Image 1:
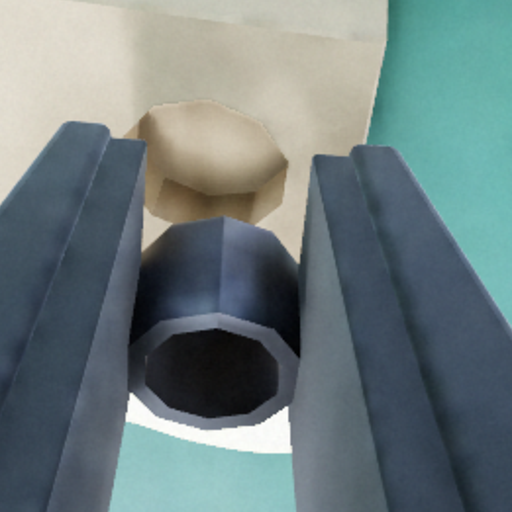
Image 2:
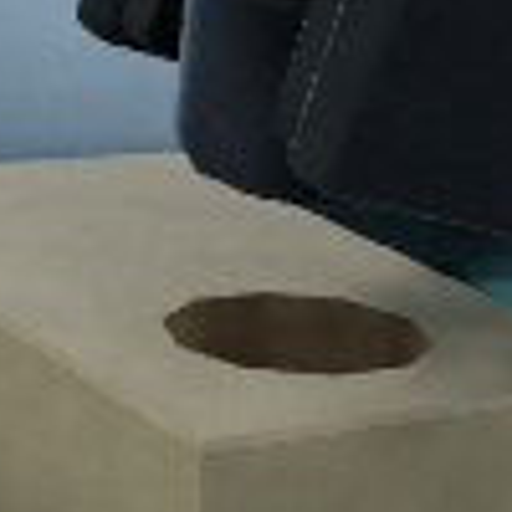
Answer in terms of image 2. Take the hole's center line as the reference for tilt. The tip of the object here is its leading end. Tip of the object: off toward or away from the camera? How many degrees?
Away, 6.4°
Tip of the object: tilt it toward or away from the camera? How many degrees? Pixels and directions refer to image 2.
Toward, 6.4°
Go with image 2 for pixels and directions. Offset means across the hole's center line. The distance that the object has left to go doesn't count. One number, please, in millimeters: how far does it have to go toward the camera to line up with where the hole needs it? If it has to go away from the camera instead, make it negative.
-4.4 mm
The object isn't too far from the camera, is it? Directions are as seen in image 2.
No, it isn't.
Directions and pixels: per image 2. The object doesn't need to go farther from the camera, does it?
Yes, it does.
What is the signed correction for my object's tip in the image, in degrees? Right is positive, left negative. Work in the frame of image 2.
3.5°
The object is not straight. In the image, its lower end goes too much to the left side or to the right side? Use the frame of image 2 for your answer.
left
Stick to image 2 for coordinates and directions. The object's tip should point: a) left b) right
b
